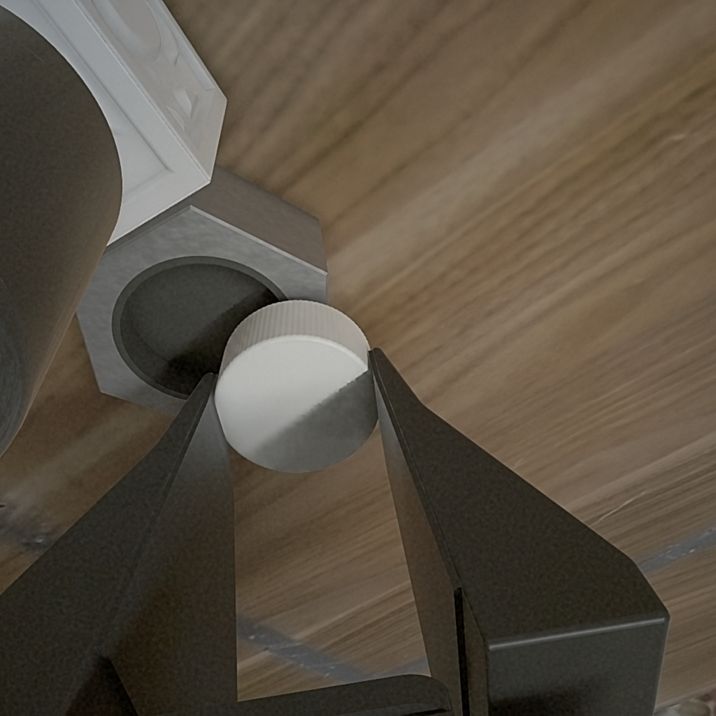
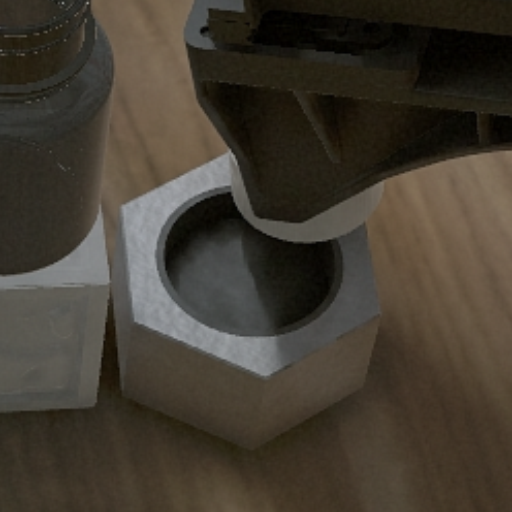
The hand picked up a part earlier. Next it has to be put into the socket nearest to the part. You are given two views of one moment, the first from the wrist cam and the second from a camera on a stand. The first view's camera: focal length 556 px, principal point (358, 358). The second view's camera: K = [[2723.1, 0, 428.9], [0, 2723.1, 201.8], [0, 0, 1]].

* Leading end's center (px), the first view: (298, 367)
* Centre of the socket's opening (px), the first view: (208, 336)
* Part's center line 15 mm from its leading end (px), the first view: (298, 401)
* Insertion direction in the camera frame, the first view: [-0.13, -0.62, 0.77]
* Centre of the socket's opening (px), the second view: (250, 259)
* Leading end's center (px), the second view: (307, 182)
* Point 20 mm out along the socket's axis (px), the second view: (259, 209)
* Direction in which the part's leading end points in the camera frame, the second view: [0.00, 0.62, 0.78]
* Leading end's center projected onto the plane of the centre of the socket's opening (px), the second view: (303, 202)
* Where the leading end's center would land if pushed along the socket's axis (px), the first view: (297, 348)

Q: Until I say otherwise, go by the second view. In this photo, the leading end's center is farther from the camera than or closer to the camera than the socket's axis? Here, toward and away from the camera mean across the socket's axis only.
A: Farther

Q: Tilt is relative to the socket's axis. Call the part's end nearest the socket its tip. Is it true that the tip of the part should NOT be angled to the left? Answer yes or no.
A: no

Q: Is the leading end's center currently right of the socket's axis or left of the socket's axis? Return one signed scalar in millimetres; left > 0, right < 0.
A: -10.2

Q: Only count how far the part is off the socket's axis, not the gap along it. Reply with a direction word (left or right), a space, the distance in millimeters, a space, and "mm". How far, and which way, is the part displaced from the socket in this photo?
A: right 10.2 mm

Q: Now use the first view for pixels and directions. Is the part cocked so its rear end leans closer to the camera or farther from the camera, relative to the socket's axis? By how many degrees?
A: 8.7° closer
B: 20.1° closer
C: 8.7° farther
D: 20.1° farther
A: A

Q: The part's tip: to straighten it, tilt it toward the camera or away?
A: Toward, by 8.7°.
